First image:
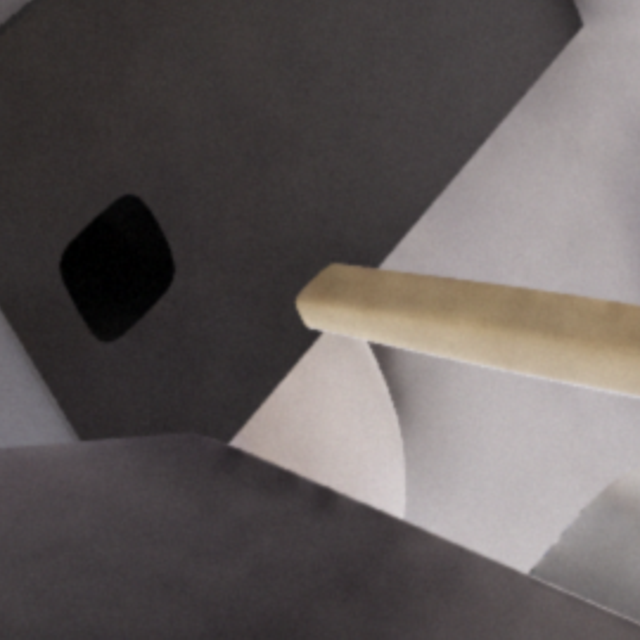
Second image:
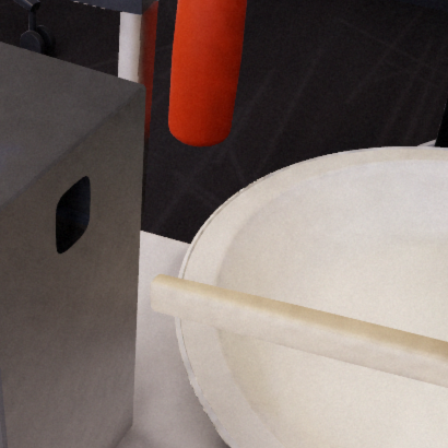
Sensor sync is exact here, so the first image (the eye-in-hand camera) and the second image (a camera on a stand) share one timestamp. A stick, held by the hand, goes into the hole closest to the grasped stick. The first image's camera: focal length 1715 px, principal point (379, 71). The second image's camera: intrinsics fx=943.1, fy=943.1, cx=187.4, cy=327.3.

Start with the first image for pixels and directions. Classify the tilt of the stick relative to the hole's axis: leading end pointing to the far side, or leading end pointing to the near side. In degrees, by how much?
6° to the far side

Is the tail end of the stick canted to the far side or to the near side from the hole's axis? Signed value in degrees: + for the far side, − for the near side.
-6

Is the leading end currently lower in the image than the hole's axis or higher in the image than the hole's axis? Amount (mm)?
0.5 mm lower

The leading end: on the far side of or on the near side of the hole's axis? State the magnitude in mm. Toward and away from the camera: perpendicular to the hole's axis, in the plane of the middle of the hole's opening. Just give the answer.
6.5 mm to the far side

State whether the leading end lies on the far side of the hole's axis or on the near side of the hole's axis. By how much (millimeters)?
6.5 mm to the far side

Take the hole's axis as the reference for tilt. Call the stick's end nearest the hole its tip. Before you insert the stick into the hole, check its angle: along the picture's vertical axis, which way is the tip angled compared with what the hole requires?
Up
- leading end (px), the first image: (319, 295)
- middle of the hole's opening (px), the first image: (119, 268)
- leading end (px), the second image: (154, 291)
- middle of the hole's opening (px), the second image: (73, 215)
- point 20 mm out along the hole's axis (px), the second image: (194, 258)
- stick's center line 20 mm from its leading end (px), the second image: (287, 325)
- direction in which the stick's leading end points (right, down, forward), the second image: [-0.91, -0.24, 0.33]
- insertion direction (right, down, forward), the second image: [-0.89, -0.34, 0.29]
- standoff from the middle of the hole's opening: 16.3 mm
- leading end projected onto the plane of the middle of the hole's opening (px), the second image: (56, 255)
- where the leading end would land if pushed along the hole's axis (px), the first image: (177, 279)

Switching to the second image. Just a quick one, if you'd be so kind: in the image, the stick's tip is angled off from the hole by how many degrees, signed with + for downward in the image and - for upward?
+6°

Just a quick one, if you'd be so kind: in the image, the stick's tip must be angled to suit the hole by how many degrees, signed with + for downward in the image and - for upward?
-6°
